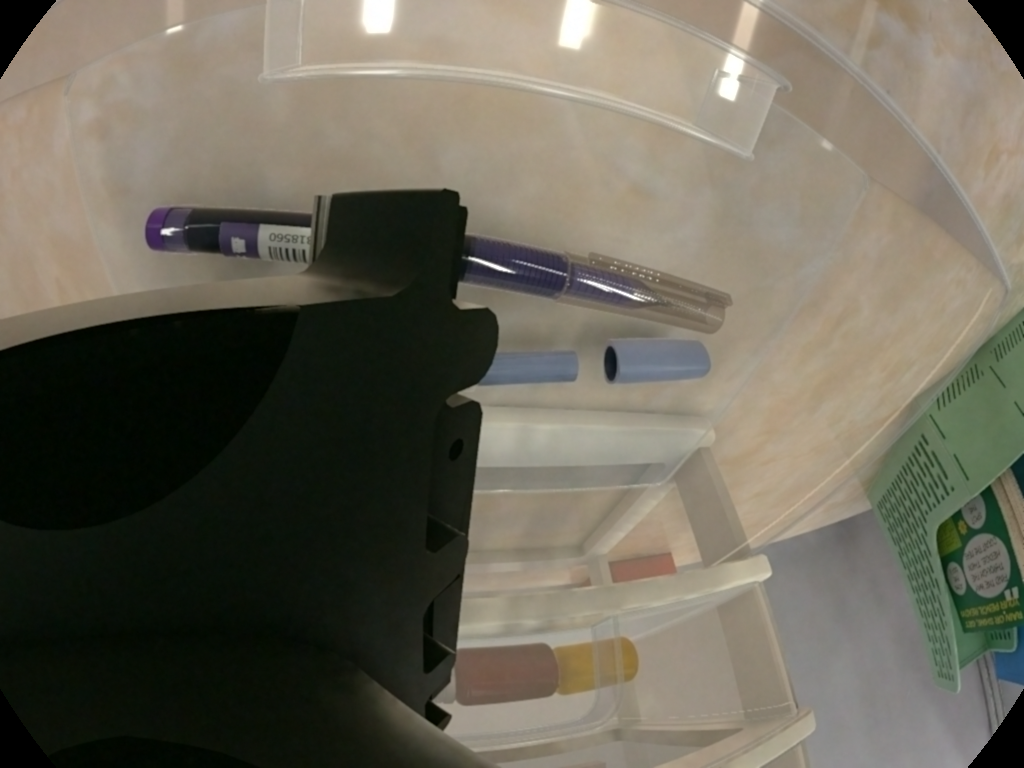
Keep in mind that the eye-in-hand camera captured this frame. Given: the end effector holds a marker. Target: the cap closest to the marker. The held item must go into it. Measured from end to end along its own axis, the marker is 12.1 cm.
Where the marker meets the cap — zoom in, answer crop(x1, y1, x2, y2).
crop(460, 280, 650, 470)
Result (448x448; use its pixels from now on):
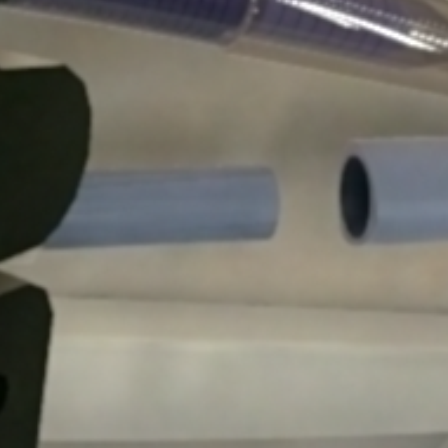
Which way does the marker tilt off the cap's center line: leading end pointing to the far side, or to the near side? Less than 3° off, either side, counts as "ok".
far side
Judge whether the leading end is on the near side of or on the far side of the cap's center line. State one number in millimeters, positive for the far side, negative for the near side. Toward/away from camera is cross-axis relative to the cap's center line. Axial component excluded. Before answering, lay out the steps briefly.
Leading end at (264, 202), cap at (354, 197)
Gap along the axis ≈ 9.8 mm
Pushed straight in, it lands at (340, 199)
Its miss has a component of 14.1 px to the far side
Scale that way ≈ 2.91 px/mm
Offset = 14.1 / 2.91 = 4.8 mm
Answer: 4.8
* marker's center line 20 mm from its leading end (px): (101, 207)
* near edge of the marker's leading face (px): (280, 201)
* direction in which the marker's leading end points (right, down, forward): [0.97, -0.04, 0.25]
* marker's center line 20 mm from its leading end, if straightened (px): (98, 209)
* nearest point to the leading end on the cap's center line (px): (275, 200)
